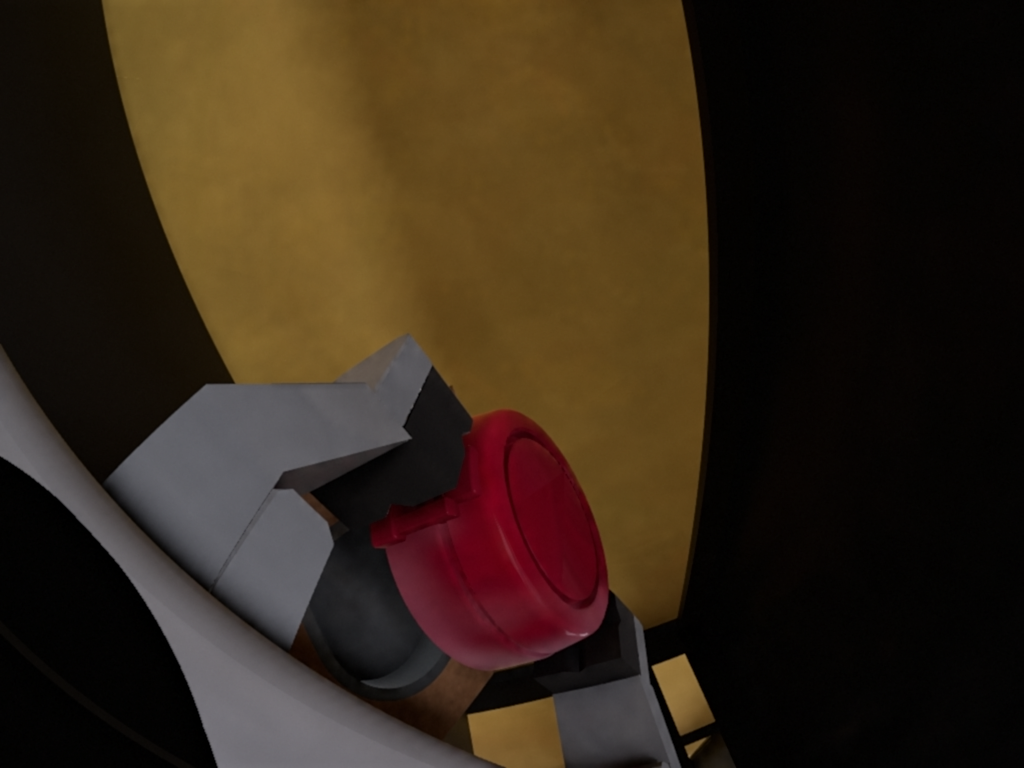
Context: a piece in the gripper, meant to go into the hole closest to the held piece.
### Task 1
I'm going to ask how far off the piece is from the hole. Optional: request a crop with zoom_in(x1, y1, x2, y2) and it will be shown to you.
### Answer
zoom_in(40, 188, 620, 768)
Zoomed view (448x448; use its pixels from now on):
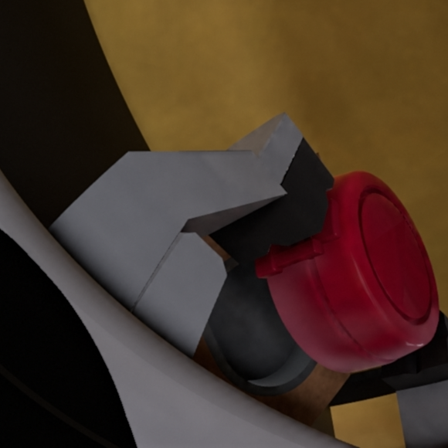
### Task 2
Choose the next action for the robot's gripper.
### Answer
Swing the piece's back end 14° toward the bottom of the picture and 6° nearer to the camera, pivoting on its leading end. Shift the piece 11.4 mm toward the bottom of the picture and 14.3 mm further from the camera. Then guide it straight in.
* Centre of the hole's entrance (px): [271, 319]
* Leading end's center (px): [328, 278]
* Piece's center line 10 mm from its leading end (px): [364, 265]
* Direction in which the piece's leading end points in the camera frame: [-0.84, 0.45, 0.32]
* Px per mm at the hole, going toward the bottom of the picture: 3.0
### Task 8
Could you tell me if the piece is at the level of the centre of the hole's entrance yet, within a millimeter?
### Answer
No
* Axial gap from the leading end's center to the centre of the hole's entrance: 37.5 mm
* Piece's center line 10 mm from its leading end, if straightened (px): [363, 275]
